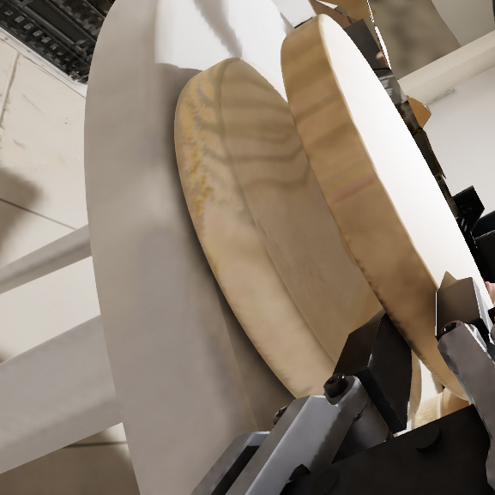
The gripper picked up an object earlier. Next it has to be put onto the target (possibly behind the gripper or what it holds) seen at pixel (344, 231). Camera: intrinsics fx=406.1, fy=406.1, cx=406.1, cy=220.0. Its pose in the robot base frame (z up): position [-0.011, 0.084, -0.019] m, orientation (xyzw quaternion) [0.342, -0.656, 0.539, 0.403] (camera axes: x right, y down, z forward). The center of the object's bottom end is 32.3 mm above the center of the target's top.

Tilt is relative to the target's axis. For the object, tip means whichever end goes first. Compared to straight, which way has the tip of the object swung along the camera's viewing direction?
Away from the camera
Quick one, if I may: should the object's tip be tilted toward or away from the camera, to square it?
Toward
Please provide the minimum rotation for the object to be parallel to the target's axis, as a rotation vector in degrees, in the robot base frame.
[5, -2, 0]
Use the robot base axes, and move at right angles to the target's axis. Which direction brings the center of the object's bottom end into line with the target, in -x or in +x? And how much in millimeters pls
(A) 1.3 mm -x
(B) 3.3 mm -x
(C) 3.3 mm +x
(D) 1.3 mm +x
C
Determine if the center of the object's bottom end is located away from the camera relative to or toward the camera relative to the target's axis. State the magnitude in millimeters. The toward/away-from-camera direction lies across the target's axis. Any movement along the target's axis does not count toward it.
Hard to tell from this view: probably between 4.0 mm toward and 6.0 mm away. I'd look again from closer, or from another side.
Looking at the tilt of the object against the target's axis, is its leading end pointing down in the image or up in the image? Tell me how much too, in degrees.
Down, 1°
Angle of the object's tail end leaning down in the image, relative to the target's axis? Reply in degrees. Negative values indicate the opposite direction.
-1
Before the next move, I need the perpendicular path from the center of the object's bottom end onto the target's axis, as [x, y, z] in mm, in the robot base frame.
[3.3, -0.4, 0.0]
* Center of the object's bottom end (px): (397, 212)
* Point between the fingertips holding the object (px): (426, 287)
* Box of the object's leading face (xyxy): [279, 35, 480, 400]
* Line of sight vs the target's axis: 76°
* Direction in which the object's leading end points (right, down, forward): [-0.88, 0.44, 0.18]
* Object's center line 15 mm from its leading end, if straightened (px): (422, 200)
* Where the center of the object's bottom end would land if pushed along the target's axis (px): (346, 237)
